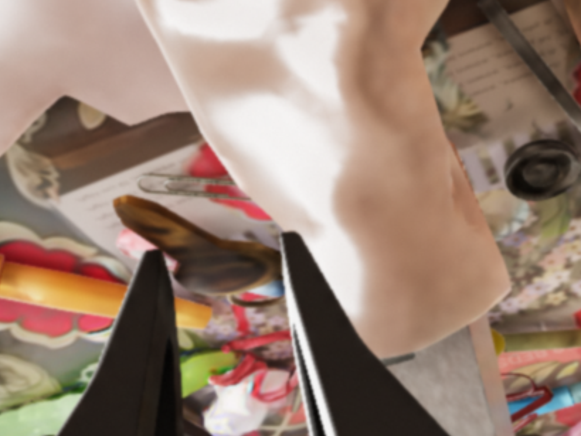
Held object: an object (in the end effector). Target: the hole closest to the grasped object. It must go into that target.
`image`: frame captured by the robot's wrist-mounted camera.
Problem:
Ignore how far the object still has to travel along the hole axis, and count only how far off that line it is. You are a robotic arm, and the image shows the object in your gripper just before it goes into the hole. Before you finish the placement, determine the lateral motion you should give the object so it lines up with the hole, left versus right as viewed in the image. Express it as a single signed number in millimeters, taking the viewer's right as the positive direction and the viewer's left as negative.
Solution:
-3.6 mm

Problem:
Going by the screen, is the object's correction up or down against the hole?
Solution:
The correction is up on the screen.

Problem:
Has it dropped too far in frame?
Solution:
Yes

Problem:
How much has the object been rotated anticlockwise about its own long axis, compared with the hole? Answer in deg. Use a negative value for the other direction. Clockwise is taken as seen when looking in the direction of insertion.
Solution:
1

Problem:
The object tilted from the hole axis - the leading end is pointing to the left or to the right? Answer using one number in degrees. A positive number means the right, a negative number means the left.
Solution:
1
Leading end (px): [281, 301]
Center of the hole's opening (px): [381, 362]
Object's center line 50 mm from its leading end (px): [140, 214]
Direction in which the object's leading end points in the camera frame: [0.37, 0.39, 0.85]
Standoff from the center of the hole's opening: 79.3 mm
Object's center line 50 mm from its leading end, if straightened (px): [143, 213]
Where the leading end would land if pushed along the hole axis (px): [392, 372]
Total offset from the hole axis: 4.9 mm
